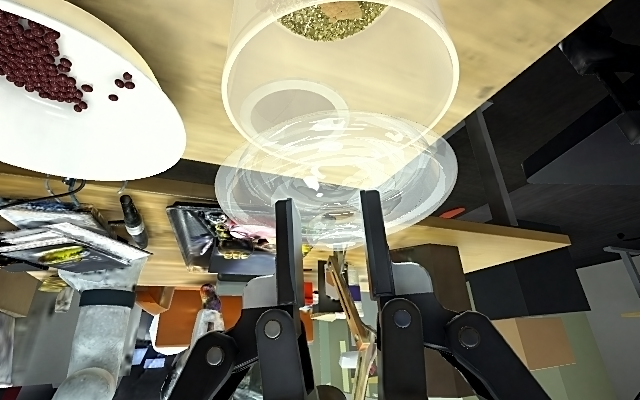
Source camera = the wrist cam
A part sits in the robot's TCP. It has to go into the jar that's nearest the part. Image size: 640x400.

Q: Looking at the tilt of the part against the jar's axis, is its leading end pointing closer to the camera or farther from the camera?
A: farther
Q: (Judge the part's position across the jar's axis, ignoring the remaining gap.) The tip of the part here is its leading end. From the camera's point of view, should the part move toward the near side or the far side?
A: Toward the near side.
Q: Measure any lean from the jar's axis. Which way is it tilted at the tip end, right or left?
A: left
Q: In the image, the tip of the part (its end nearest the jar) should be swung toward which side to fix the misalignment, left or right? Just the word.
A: right
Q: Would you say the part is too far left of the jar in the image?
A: Yes
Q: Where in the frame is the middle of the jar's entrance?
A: (339, 107)
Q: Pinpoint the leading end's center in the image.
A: (333, 174)
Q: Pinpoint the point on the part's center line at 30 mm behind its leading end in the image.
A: (340, 241)
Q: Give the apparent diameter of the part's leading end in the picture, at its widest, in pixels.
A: 191 px
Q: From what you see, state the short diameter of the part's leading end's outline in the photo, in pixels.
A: 108 px
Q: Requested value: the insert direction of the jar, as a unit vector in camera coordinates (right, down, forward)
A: [-0.04, -0.90, 0.42]
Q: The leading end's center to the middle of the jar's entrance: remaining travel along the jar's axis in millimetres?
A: 19.4 mm
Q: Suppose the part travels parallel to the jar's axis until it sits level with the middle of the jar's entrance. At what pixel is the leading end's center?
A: (331, 135)
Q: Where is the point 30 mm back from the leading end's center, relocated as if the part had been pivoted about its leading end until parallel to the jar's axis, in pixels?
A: (338, 243)
